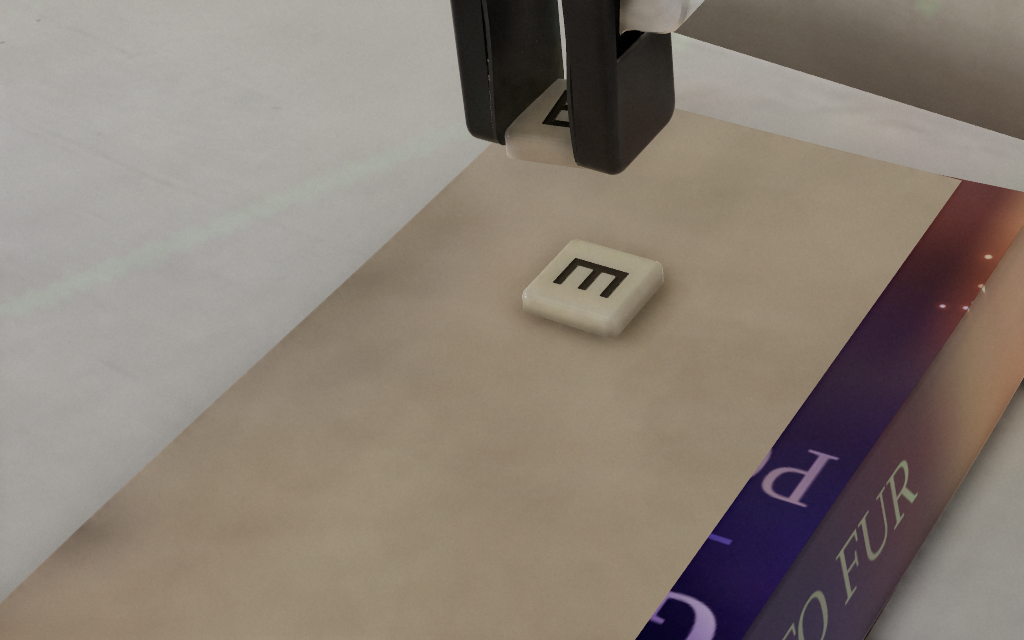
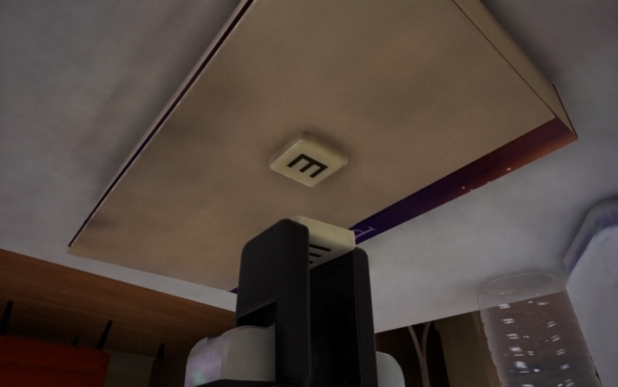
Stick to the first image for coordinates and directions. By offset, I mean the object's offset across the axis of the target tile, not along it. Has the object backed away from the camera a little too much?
Yes
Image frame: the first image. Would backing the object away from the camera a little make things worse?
Yes
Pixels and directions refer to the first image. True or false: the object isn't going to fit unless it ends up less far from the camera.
True
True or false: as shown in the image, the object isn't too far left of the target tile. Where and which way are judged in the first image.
False
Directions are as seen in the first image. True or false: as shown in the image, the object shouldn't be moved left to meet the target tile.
True
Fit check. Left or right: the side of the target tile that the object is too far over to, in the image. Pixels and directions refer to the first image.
Left
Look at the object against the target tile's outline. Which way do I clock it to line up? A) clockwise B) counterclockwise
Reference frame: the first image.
A
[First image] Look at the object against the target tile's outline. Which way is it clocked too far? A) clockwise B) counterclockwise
B
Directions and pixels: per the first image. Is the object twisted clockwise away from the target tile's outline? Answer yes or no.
No
